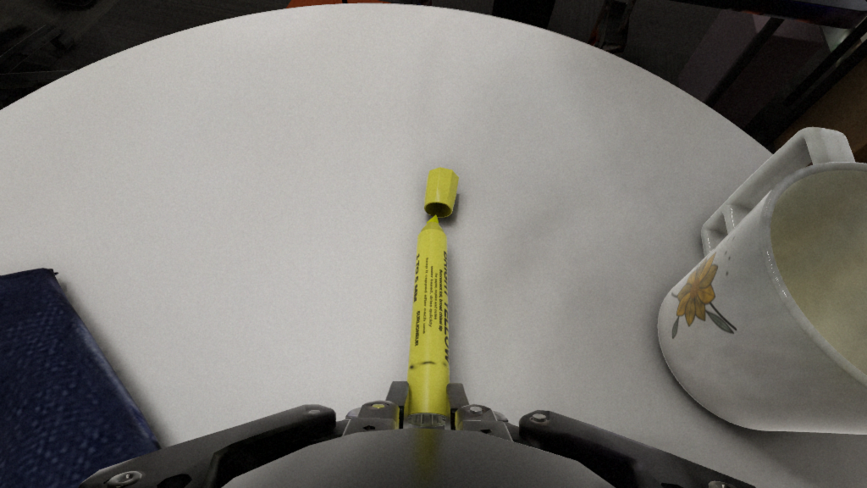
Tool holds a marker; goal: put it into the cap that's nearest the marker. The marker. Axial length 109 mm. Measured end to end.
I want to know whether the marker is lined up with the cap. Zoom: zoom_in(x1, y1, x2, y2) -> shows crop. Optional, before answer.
zoom_in(390, 180, 490, 280)
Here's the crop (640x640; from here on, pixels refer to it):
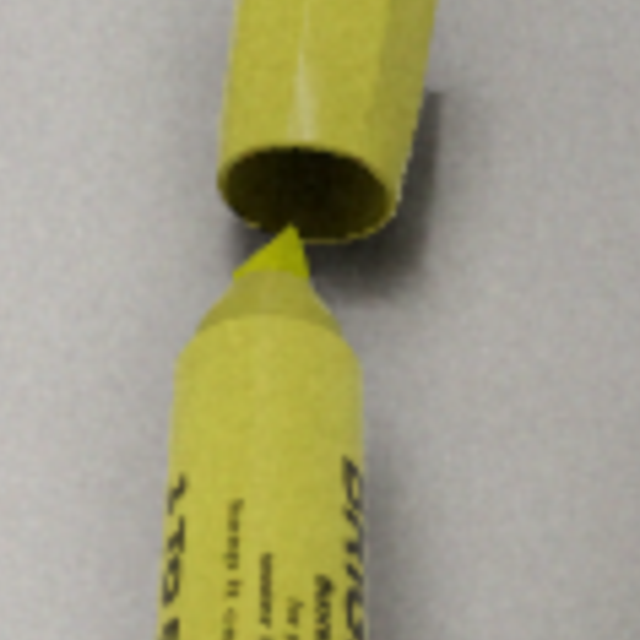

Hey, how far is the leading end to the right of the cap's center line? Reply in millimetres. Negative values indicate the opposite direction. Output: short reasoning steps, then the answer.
Leading end at [277, 236], cap at [306, 194]
Gap along the axis ≈ 4.5 mm
Pushed straight in, it lands at [283, 193]
Its miss has a component of 22.6 px to the left
Scale that way ≈ 11.34 px/mm
Offset = 22.6 / 11.34 = 2.0 mm
So: -2.0

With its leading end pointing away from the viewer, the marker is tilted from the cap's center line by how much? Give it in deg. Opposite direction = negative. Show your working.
If it were straight, the marker would be seen about 58° from end-on
It's seen about 47° from end-on
Its back end leans 58 - 47 = 11° toward the viewer, so its leading end points away from the viewer
So: 11

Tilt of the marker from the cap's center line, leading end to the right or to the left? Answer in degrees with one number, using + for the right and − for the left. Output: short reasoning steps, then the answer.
Leading end at [277, 236]
30 mm back along its center line: [269, 509]
If it were straight, that would be at [229, 543]
The difference has a component of 34.3 px to the right
At about 12.34 px/mm, that's 34.3 / 12.34 = 2.8 mm
Its back end leans asin(2.8 / 30) = 5° that way, so its leading end points to the left
So: -5

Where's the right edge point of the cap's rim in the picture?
[389, 207]

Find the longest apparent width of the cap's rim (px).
165

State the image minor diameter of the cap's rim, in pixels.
91

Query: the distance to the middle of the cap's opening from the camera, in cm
23.0 cm

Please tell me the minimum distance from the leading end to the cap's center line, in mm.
2.0

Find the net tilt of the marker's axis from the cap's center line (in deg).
13
